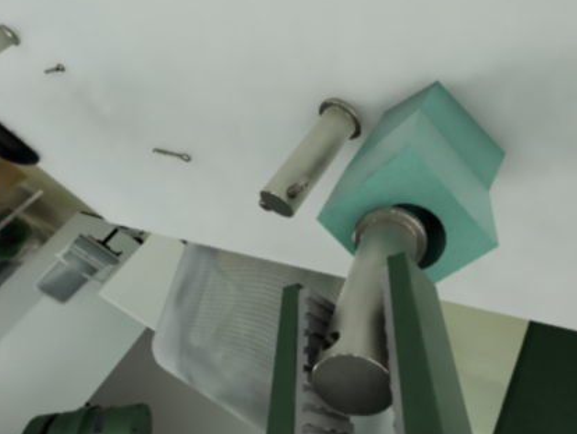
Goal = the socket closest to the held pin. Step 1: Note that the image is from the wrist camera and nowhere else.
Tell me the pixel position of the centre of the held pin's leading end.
(390, 238)
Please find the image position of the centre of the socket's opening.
(406, 238)
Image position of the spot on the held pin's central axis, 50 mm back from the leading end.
(365, 337)
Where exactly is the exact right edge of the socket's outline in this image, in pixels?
(445, 247)
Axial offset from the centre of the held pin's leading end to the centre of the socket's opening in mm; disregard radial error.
1.9 mm
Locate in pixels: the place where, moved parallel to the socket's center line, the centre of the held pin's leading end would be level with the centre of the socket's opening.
(390, 235)
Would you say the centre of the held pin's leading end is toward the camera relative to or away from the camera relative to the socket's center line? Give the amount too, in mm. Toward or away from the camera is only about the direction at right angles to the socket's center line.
toward, 0.1 mm
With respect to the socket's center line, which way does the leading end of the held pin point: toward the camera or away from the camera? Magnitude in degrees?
away, 1 degree
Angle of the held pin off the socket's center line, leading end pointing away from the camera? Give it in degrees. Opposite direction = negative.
1
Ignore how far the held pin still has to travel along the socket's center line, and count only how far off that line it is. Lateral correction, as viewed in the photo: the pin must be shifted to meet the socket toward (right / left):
Right
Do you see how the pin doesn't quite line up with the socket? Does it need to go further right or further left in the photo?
It needs to go further right.
